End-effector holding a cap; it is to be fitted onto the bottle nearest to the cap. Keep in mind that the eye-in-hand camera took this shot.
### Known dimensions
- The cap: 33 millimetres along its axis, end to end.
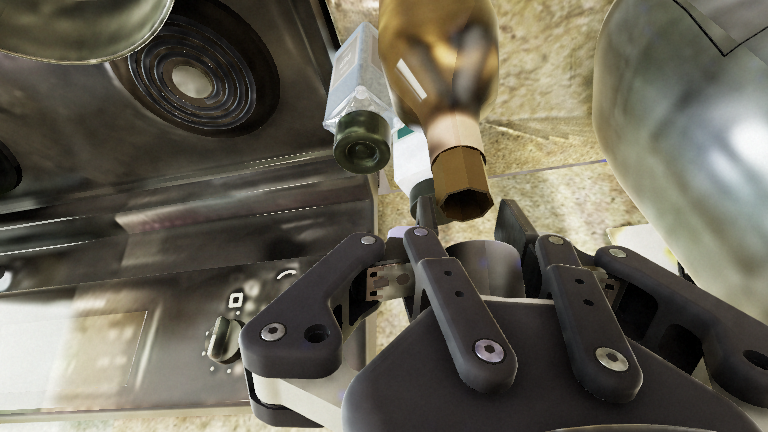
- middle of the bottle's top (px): [465, 205]
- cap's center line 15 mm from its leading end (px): [480, 293]
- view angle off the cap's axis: 65°
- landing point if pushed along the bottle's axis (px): [466, 199]
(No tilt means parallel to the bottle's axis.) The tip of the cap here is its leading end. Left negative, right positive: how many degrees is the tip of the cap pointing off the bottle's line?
5°
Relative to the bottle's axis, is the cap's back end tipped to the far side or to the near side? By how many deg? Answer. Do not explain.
far side, 5°
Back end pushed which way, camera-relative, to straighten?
Toward the camera.
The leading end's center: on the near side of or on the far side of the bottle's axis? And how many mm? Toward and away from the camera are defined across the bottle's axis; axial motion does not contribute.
near side, 4.0 mm
